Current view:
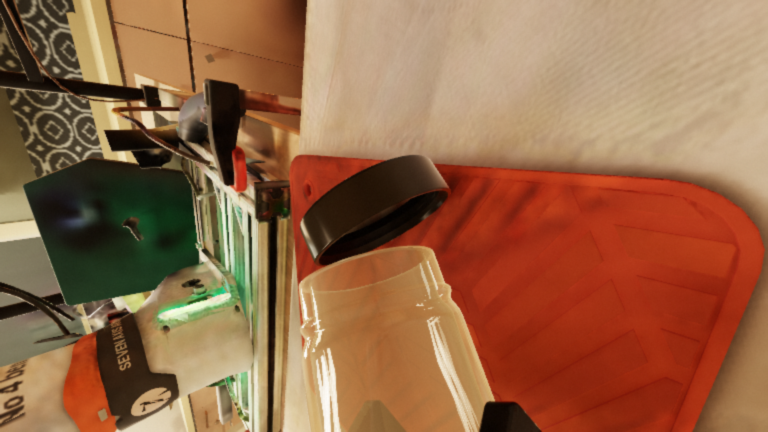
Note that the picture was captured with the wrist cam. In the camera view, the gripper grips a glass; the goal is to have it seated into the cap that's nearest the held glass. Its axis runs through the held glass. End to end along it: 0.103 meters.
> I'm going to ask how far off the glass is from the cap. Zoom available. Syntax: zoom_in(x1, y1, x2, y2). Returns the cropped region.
zoom_in(120, 52, 500, 432)
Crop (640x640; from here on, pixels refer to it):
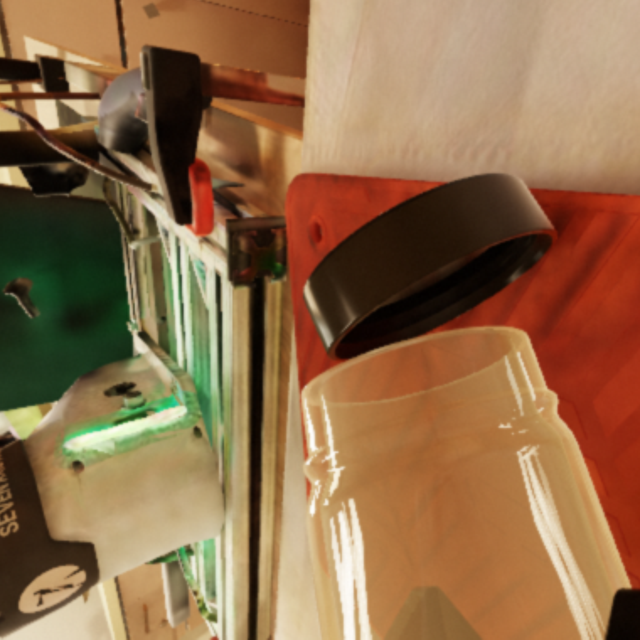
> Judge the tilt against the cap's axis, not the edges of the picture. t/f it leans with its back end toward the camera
true
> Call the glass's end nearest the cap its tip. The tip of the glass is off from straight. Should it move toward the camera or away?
toward
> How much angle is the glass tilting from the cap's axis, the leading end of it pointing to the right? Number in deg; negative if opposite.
12
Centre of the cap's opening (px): [447, 301]
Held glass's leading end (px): [419, 371]
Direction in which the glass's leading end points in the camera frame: [-0.26, -0.87, 0.41]
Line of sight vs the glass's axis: 77°
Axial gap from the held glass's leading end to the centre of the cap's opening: 0.93 cm
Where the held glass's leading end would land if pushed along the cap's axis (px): [398, 330]
